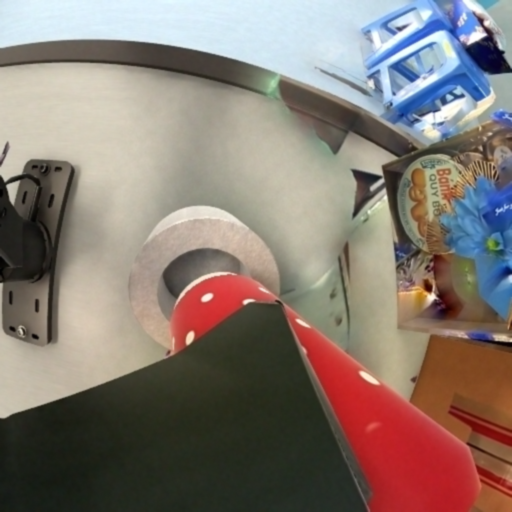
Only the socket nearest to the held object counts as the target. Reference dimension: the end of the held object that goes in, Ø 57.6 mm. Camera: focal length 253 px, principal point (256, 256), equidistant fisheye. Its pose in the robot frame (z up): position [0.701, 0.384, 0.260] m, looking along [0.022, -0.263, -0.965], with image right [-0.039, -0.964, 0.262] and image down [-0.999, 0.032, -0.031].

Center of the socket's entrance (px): (206, 295)
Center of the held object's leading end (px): (219, 316)
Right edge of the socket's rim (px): (253, 285)
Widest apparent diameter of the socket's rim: 96 px
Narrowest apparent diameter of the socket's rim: 87 px
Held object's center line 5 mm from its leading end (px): (221, 320)
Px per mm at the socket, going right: 1.7
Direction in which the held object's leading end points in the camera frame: [-0.38, -0.23, 0.90]
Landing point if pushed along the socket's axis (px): (215, 304)
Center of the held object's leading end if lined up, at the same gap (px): (208, 306)
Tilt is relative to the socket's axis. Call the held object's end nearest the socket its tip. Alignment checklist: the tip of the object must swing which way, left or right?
right
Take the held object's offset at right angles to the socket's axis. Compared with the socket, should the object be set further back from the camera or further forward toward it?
Further forward
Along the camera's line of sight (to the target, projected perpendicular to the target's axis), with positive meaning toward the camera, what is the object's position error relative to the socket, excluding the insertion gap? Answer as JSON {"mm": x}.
{"mm": -7.3}
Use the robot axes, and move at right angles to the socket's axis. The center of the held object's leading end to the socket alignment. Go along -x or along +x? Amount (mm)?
+x, 6.0 mm
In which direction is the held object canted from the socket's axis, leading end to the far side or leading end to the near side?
Far side
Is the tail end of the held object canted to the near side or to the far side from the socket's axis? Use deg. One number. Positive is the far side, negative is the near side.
-2
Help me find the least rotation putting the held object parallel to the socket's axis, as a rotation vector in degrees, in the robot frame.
[-7, -4, -2]
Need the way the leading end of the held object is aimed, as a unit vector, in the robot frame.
[0.26, 0.12, -0.96]
